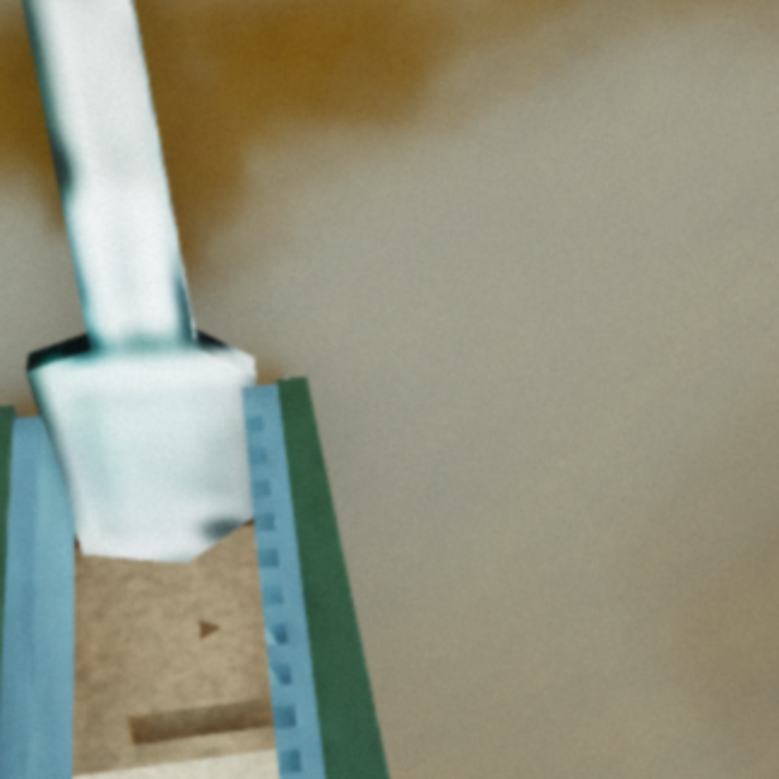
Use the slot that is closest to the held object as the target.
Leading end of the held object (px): (173, 555)
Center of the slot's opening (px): (214, 719)
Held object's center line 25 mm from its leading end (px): (149, 431)
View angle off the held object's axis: 36°
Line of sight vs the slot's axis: 36°
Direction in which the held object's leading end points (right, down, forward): [0.08, 0.71, 0.70]
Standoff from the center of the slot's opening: 33 mm
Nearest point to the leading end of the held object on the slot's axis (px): (188, 568)
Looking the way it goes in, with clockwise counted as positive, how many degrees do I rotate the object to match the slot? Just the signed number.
-3
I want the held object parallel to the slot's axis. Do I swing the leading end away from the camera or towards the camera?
Towards
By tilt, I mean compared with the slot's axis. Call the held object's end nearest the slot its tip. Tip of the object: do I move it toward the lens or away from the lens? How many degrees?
Toward the lens, 8°
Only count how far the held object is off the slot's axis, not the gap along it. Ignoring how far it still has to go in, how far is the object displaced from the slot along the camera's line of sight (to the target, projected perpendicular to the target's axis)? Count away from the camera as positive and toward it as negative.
+3 mm
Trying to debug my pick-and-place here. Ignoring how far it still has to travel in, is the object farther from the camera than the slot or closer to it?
Farther
